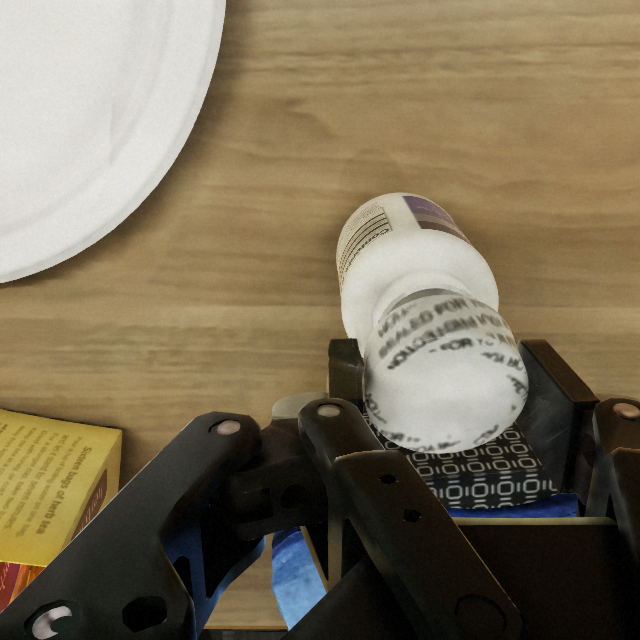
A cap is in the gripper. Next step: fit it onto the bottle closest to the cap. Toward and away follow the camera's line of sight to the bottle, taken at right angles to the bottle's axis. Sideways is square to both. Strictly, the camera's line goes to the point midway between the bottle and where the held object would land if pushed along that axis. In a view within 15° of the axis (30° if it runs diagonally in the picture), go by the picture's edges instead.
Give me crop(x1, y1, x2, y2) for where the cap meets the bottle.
crop(350, 210, 570, 430)
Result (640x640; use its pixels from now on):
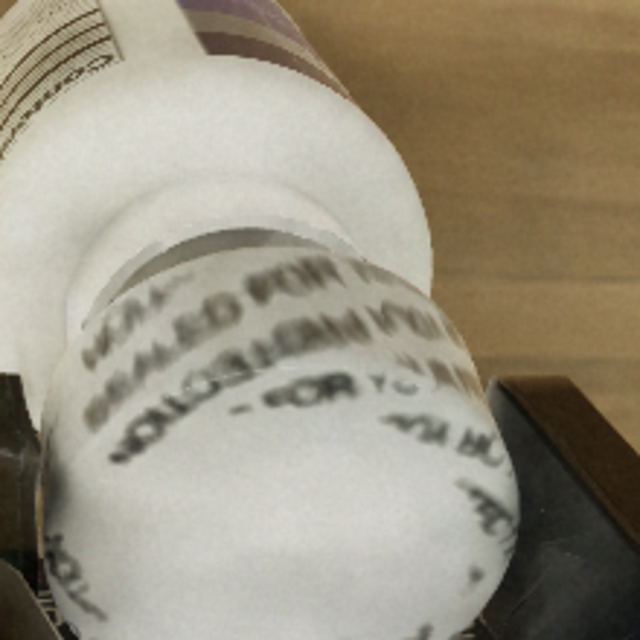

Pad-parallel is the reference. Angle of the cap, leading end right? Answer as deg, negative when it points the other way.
0

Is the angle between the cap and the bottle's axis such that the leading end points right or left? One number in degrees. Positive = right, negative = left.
+6

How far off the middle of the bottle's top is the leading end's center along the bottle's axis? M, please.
0.0080 m

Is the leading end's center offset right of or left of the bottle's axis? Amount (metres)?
0.0000 m

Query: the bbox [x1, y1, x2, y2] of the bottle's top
[70, 212, 409, 524]

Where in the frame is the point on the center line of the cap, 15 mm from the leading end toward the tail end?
(283, 535)

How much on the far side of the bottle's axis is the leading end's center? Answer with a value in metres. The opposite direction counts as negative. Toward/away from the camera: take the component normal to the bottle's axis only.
+0.0003

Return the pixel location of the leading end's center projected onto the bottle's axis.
(254, 410)

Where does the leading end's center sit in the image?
(255, 413)

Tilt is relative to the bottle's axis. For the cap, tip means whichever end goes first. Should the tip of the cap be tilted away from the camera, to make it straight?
Yes

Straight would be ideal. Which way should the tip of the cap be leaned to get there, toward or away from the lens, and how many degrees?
Away from the lens, 15°

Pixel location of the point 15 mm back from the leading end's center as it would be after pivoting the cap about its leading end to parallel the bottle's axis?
(287, 493)

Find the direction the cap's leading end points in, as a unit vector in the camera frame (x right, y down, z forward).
[-0.01, -0.62, 0.79]

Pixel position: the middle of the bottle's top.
(239, 373)

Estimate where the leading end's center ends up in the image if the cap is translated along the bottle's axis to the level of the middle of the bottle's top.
(241, 376)
